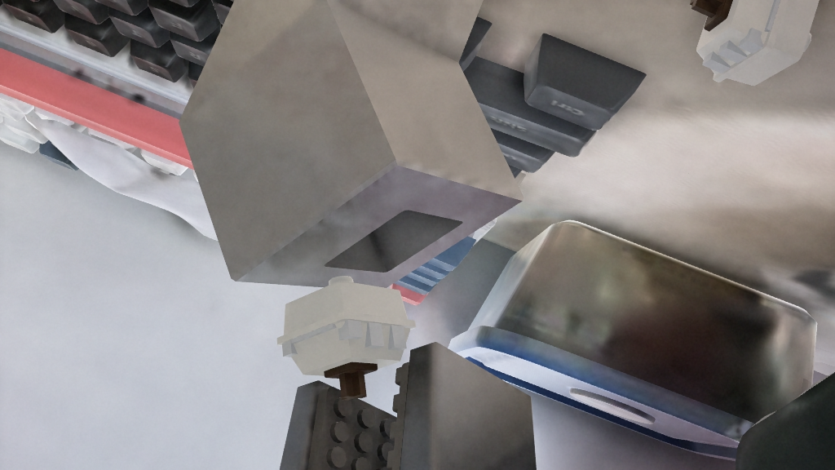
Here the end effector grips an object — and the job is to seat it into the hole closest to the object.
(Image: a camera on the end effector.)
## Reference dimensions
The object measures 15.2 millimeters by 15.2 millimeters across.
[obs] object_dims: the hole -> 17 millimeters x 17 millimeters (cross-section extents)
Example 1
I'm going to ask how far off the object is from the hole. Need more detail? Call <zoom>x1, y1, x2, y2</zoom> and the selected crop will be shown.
<zoom>140, 80, 530, 470</zoom>
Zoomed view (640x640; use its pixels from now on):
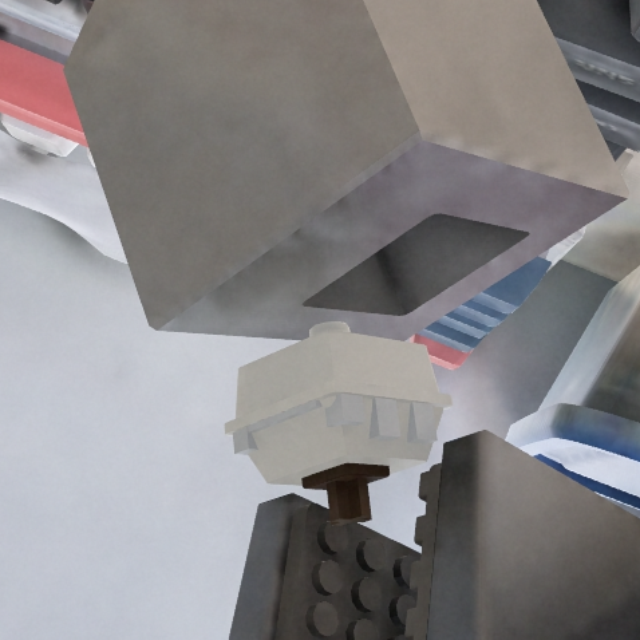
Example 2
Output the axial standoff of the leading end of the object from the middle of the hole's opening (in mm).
2.2
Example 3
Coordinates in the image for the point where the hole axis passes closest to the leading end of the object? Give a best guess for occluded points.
(426, 288)
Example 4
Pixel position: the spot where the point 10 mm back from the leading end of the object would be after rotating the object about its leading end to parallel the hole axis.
(366, 423)
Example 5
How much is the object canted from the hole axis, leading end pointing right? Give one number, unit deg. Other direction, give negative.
13.9
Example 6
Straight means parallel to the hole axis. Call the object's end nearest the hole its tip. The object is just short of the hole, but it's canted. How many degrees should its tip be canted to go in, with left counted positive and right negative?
+13.9°
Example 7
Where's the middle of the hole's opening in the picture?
(418, 268)
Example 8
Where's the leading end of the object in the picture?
(329, 326)
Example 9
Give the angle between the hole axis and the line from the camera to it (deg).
69.9
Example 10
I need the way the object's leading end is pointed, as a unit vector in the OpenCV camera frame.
[-0.14, -0.93, 0.33]
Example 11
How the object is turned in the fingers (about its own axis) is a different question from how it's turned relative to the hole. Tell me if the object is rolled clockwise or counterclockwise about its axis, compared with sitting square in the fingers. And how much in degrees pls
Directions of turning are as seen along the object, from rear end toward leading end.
1.1° counterclockwise
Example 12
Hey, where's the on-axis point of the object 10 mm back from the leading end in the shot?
(341, 431)
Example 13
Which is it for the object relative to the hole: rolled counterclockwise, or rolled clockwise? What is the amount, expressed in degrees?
7.0° counterclockwise
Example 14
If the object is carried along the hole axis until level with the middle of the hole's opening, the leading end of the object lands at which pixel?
(321, 305)
